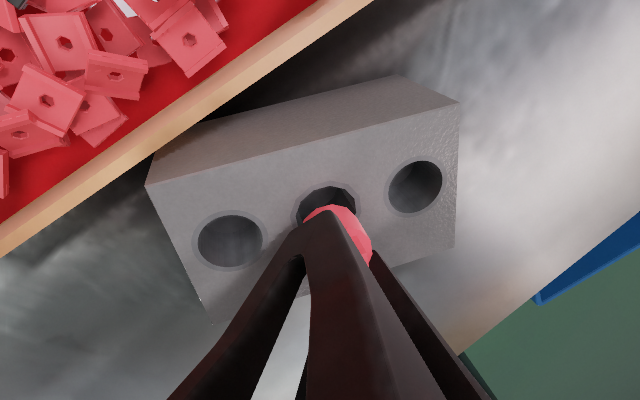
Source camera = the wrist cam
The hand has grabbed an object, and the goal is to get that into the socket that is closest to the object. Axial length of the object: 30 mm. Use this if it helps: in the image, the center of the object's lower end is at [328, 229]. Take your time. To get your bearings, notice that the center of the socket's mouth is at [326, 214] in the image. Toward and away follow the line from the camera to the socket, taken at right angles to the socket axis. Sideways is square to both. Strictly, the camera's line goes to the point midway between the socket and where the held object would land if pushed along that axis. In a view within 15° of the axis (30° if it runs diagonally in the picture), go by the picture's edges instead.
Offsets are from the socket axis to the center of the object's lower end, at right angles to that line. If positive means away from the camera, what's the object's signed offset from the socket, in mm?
+3.9 mm
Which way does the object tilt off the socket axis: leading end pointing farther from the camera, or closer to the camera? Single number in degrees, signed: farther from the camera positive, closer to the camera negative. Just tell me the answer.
+5
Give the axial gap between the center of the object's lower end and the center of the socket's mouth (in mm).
2.0 mm
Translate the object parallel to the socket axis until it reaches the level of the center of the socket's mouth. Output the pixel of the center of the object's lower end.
[326, 226]
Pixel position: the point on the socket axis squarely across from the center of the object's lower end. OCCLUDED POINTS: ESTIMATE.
[328, 217]
